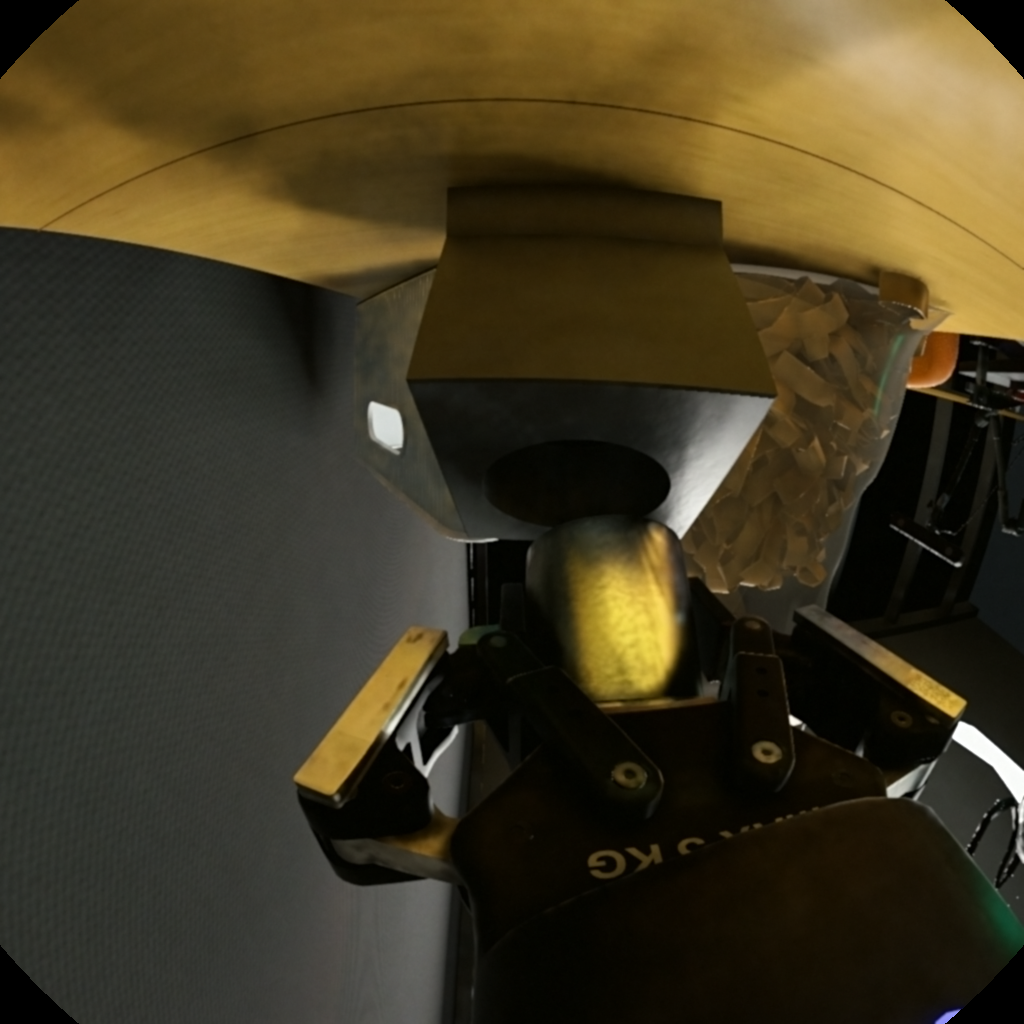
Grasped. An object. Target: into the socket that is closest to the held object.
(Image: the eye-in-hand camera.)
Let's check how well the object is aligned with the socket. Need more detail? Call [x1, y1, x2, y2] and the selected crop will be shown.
[370, 280, 840, 750]
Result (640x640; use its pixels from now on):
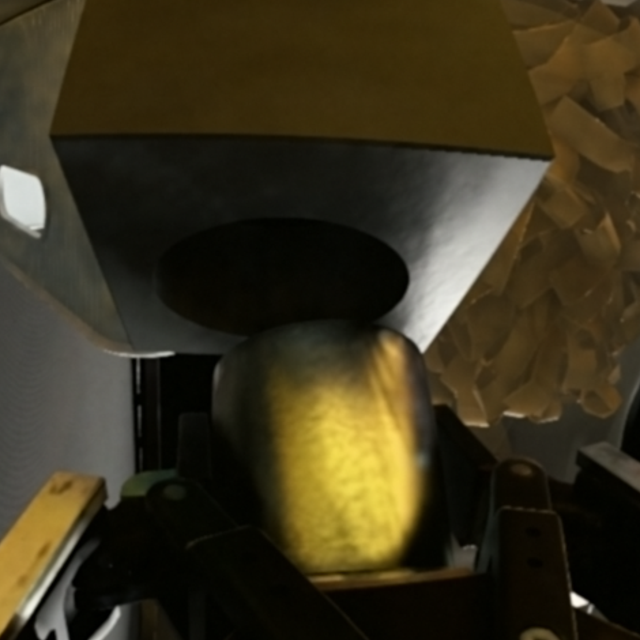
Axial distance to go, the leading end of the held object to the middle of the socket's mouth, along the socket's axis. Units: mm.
8 mm
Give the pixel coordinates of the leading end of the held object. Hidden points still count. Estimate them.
(318,366)
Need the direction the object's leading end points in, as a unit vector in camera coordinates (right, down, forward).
[0.01, -0.88, 0.48]
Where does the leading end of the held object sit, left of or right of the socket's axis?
right
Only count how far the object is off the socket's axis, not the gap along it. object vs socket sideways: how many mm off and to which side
9 mm, right
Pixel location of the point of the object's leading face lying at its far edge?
(316,402)
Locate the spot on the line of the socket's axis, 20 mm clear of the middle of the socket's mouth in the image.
(280,371)
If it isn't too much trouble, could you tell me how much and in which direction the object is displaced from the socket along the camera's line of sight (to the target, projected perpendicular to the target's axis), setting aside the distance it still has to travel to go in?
30 mm away from the camera
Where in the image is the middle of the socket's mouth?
(281,289)
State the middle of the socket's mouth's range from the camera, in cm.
14.6 cm
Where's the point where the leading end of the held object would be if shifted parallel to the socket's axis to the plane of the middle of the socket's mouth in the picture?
(318,339)
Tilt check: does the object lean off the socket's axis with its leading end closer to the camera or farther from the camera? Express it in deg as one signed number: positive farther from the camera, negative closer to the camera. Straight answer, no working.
4
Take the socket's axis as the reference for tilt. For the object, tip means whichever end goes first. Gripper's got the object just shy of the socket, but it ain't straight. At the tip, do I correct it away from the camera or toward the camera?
Toward
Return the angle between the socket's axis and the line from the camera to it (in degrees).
63
